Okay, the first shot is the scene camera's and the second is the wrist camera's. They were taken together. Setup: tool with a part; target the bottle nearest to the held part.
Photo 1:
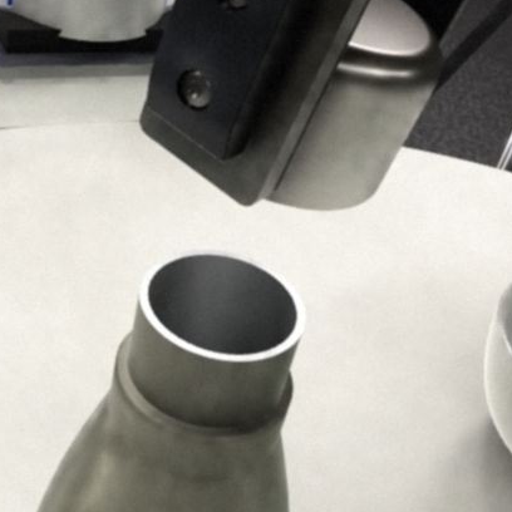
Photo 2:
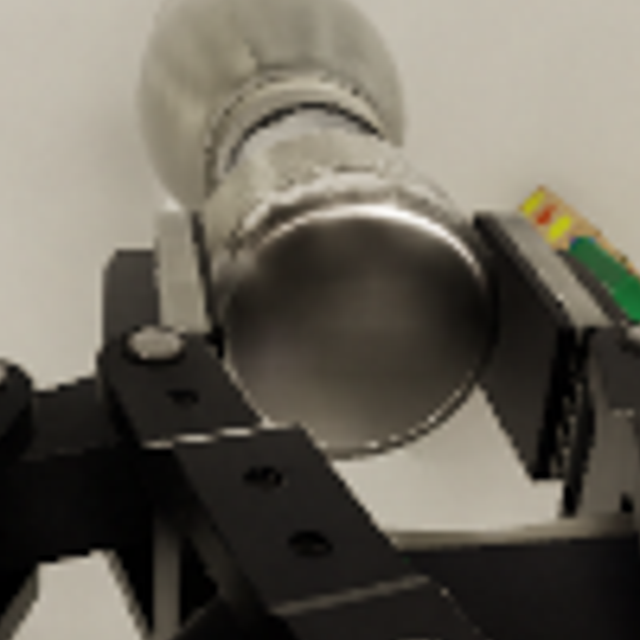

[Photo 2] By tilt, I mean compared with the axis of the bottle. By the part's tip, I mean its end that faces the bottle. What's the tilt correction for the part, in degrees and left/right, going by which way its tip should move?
4° right

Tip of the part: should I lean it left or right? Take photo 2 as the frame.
Right.

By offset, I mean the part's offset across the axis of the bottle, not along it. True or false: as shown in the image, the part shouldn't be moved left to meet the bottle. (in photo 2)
True

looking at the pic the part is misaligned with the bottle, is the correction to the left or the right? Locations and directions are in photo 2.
to the right

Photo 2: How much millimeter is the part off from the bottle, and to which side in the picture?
2.2 mm to the left

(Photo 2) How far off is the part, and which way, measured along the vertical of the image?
1.4 mm toward the bottom

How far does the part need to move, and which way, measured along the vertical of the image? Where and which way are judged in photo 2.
1.4 mm toward the top

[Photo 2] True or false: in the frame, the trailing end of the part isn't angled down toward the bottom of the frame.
False

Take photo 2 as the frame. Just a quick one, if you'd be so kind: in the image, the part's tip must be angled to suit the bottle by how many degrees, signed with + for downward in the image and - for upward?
+8°

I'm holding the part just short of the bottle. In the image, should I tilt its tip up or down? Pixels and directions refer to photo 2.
Down
